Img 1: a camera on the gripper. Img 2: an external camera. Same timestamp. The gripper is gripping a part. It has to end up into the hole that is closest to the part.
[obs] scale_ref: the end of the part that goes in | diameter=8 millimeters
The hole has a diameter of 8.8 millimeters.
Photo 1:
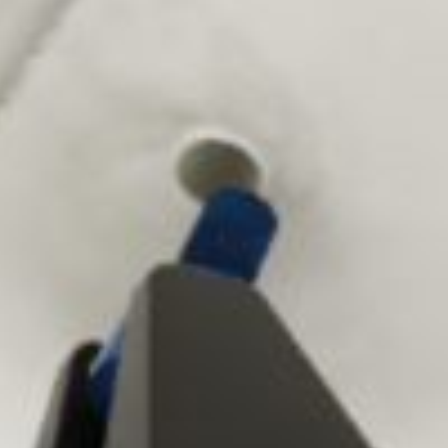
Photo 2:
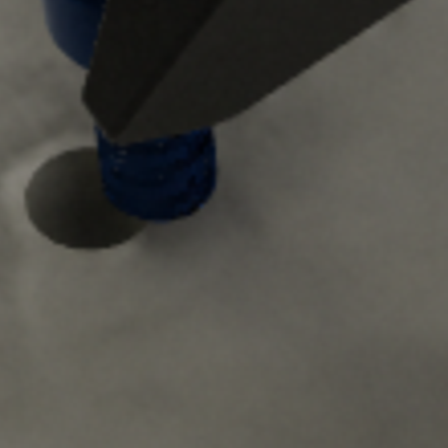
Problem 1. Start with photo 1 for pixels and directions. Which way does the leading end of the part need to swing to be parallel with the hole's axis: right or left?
Left
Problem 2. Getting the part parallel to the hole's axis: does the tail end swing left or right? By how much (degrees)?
6 degrees right
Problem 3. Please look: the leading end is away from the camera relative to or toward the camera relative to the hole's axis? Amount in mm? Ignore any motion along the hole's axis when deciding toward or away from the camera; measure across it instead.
3.3 mm away
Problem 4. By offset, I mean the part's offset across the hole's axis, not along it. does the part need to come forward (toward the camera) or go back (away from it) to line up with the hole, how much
forward, 3.3 mm
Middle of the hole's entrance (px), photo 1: (218, 175)
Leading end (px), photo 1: (240, 217)
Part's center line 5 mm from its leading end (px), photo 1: (227, 246)
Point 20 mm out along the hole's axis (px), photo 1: (174, 309)
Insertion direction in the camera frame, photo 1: [0.16, -0.58, 0.80]
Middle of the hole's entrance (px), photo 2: (90, 197)
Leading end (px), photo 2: (160, 178)
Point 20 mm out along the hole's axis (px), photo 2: (87, 9)
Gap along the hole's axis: 1.4 mm
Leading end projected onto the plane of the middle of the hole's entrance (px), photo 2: (160, 191)
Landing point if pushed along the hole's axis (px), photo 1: (243, 208)
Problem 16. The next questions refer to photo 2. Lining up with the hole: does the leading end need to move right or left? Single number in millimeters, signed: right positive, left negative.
-4.8
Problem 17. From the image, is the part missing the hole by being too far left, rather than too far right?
No
